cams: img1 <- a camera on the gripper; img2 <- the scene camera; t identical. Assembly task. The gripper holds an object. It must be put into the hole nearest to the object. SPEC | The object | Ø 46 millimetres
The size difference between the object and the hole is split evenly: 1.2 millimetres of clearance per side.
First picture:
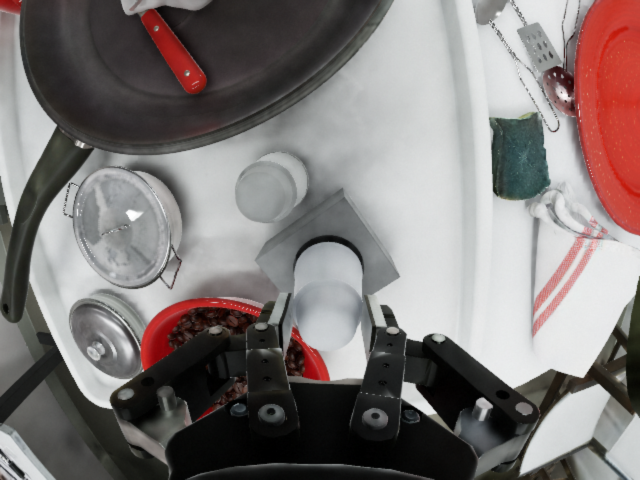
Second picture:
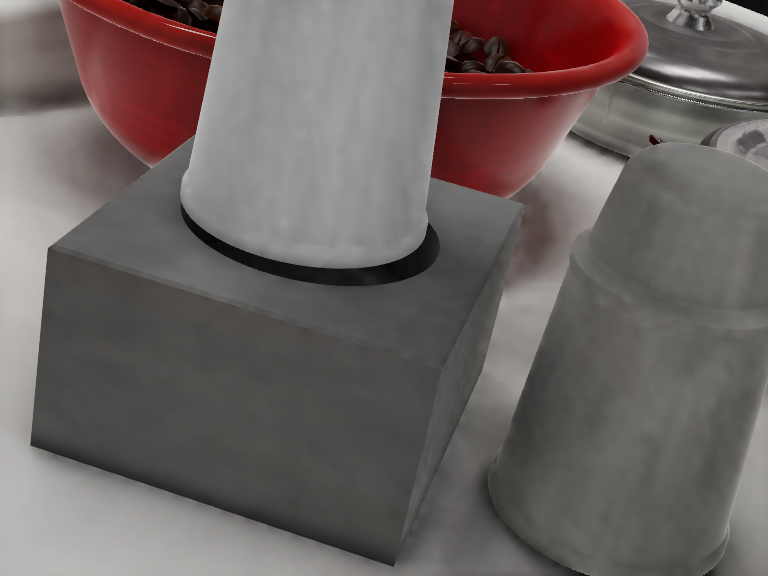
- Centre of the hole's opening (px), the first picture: (328, 269)
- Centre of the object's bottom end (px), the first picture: (328, 273)
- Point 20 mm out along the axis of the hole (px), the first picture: (328, 281)
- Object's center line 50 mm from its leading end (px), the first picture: (327, 310)
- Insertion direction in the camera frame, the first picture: [0.04, -0.31, 0.95]
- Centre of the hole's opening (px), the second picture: (311, 222)
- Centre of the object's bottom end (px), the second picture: (304, 211)
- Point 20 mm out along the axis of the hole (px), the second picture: (330, 122)
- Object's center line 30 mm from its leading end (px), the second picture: (330, 58)
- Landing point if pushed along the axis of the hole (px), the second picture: (303, 215)
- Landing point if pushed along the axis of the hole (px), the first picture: (328, 273)
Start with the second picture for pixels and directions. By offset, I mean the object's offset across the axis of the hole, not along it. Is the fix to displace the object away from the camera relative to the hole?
No
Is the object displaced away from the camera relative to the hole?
Yes
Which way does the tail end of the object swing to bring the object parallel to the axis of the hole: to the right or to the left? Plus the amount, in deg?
Right, 0.4 degrees
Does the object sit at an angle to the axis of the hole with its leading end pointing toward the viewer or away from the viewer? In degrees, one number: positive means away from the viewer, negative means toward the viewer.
0.2
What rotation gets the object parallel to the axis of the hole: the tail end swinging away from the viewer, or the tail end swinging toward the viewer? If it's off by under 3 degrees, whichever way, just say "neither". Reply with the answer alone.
neither
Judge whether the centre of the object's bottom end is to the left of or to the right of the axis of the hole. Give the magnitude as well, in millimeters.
Left, 1.8 mm
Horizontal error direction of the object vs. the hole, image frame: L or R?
L
